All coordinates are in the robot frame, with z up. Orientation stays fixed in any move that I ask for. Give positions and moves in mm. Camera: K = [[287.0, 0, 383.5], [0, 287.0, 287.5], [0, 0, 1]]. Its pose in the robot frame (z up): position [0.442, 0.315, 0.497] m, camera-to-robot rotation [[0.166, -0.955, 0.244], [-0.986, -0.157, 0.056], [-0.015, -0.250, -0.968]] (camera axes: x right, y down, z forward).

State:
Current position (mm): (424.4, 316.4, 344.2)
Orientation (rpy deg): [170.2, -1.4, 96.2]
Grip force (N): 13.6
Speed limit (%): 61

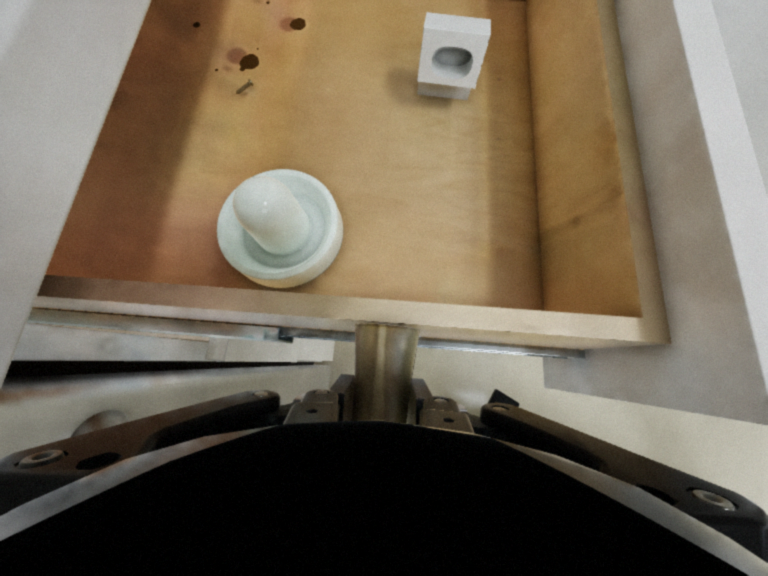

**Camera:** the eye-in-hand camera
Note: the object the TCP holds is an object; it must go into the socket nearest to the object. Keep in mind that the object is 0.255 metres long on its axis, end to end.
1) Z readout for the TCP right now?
344.2
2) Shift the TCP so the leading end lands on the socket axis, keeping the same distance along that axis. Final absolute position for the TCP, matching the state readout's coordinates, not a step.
(427.7, 300.4, 358.5)
